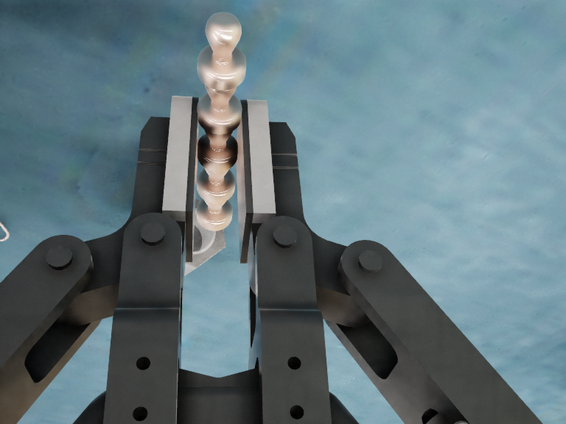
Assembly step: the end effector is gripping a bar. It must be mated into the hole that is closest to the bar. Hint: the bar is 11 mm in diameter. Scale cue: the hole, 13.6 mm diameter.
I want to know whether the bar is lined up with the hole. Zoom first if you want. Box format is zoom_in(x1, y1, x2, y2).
zoom_in(160, 140, 290, 270)
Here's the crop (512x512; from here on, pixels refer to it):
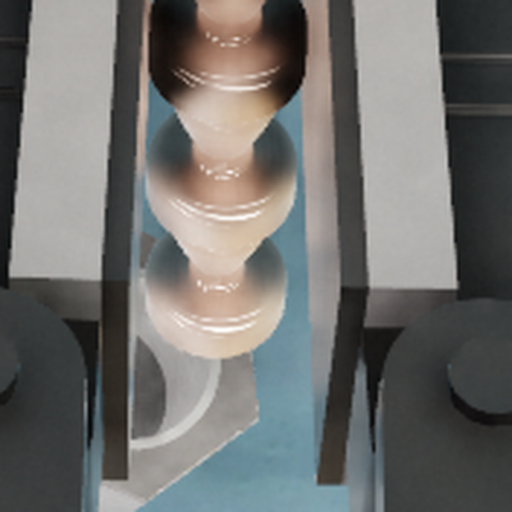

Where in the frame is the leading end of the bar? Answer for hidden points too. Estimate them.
[215, 301]

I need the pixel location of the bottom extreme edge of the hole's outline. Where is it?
[126, 439]

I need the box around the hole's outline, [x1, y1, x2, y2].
[45, 276, 210, 439]

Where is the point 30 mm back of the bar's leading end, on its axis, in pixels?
[225, 80]

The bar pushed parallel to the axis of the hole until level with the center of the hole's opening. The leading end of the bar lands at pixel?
[187, 326]

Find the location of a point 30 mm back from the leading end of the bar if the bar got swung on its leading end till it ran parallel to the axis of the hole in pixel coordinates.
[317, 208]

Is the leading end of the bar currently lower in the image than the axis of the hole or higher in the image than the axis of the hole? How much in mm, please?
Higher, 3.0 mm

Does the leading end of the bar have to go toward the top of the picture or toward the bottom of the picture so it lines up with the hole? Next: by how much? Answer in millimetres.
Down, 3.0 mm

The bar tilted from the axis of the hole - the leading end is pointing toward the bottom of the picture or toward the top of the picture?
Down

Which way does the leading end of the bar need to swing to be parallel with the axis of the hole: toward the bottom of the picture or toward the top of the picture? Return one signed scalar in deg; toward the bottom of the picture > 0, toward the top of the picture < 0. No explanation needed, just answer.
-18

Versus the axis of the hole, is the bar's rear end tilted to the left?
Yes
